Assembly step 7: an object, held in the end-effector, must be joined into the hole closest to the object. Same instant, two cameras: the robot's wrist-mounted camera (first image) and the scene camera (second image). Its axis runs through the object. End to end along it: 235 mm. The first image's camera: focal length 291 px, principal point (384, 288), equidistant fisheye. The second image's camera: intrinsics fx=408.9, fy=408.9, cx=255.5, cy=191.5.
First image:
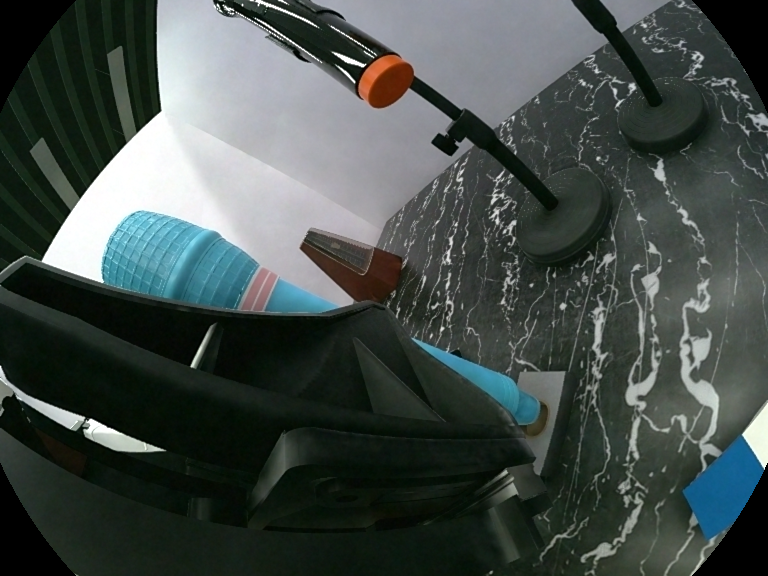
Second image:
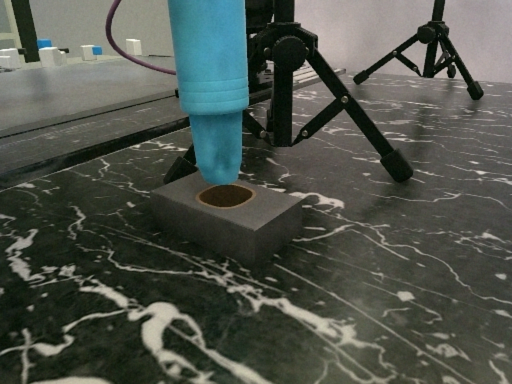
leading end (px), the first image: (531, 411)
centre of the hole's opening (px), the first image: (531, 418)
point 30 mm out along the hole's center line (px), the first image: (506, 409)
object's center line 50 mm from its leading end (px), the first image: (481, 397)
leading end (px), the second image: (220, 180)
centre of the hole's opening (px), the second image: (226, 195)
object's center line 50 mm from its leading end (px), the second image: (212, 76)
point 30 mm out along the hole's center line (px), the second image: (223, 140)
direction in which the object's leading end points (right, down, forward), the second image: [0.04, 0.93, 0.37]
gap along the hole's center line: 11.7 mm
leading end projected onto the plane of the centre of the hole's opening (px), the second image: (221, 201)
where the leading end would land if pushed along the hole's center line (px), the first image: (540, 414)
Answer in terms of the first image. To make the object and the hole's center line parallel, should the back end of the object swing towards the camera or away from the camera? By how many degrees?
towards, 1 degree
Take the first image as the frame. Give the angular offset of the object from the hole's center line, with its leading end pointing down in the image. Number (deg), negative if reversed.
-3
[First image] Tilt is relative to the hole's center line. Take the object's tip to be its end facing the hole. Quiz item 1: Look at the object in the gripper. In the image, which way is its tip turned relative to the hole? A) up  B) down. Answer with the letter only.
A
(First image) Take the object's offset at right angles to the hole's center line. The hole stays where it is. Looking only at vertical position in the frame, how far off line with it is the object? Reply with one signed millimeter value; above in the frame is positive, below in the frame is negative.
+4.3 mm
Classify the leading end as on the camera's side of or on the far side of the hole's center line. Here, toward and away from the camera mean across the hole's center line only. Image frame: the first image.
camera's side
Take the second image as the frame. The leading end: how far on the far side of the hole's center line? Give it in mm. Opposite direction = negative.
-7.1
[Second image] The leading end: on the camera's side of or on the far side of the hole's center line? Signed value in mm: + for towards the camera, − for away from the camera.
7.1
